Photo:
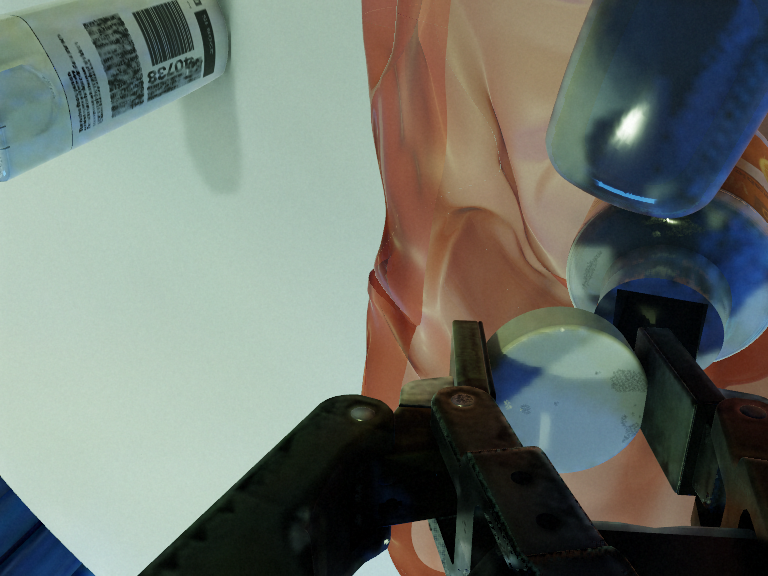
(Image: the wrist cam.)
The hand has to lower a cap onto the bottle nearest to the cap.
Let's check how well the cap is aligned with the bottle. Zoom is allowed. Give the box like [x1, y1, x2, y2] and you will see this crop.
[348, 156, 768, 576]
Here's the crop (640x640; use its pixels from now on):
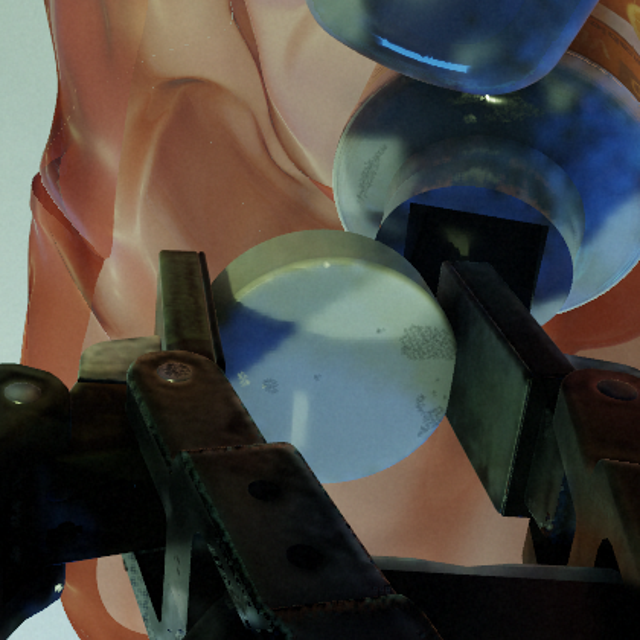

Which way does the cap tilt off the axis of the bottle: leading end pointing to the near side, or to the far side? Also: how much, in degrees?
16 degrees to the far side

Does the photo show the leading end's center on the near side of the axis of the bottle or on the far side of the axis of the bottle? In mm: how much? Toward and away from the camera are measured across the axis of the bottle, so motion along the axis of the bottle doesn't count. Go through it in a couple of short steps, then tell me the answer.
Leading end at [314, 341], bottle at [468, 266]
Gap along the axis ≈ 20.8 mm
Pushed straight on, it lands at [343, 268]
Its miss has a component of 39.1 px to the far side
Scale that way ≈ 4.71 px/mm
Offset = 39.1 / 4.71 = 8.3 mm
Final answer: 8.3 mm to the far side

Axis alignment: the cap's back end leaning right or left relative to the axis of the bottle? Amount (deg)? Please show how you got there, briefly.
Leading end at [314, 341]
10 mm back along its center line: [325, 373]
If it were straight, that would be at [298, 381]
The difference has a component of 23.7 px right
At about 6.76 px/mm, that's 23.7 / 6.76 = 3.5 mm
Its back end leans asin(3.5 / 10) = 20° that way, so its leading end points left
Final answer: 20 degrees right
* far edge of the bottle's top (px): [443, 335]
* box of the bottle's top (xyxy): [373, 185, 573, 340]
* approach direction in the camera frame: [0.43, -0.52, 0.74]
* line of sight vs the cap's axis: 30 degrees
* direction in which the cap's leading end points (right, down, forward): [0.06, -0.36, 0.93]
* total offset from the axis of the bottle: 21.0 mm
